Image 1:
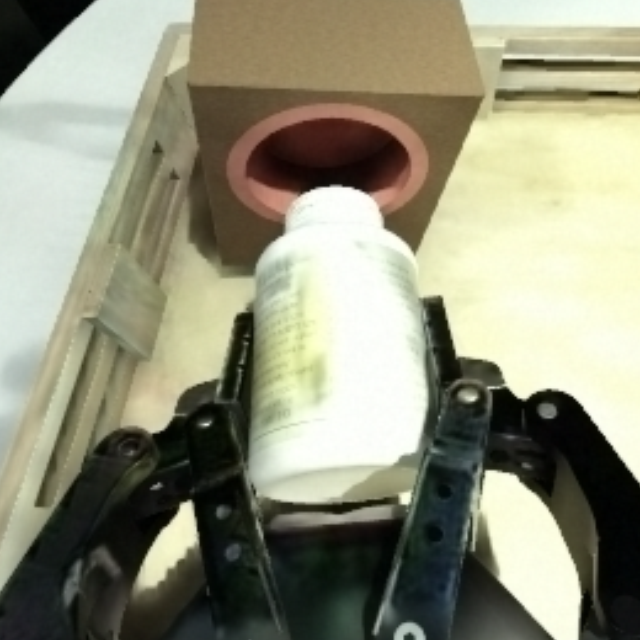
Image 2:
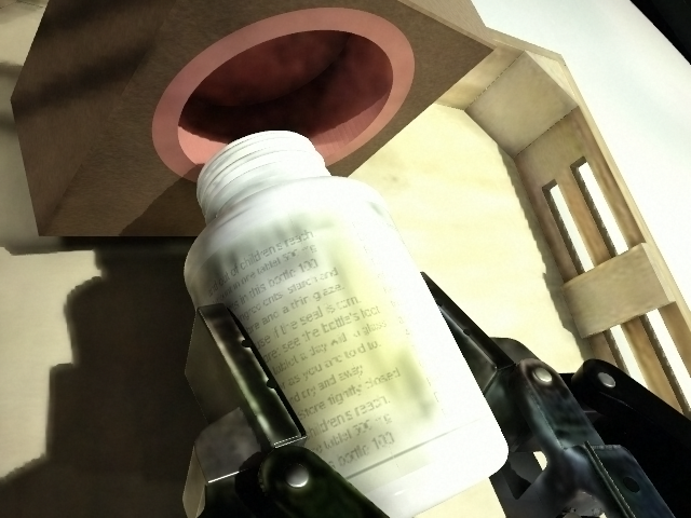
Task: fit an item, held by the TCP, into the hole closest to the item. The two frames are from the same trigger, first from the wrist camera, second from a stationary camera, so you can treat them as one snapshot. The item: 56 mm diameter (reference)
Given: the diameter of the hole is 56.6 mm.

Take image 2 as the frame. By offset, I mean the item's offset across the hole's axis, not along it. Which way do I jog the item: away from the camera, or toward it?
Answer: toward
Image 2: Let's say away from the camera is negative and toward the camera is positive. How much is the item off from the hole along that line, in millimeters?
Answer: -17 mm
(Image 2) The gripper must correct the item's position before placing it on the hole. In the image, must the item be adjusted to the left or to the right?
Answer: To the right
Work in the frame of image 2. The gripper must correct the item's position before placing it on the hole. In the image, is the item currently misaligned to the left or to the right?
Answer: To the left
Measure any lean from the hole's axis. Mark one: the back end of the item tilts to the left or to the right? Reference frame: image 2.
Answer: right
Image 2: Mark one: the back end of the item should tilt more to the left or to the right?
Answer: left
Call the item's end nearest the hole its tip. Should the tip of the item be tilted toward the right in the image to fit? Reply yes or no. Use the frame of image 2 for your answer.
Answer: yes
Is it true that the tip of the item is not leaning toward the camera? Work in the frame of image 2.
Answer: Yes
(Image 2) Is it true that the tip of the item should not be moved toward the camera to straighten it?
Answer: No
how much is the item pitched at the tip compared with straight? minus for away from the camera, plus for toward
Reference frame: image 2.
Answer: -4°
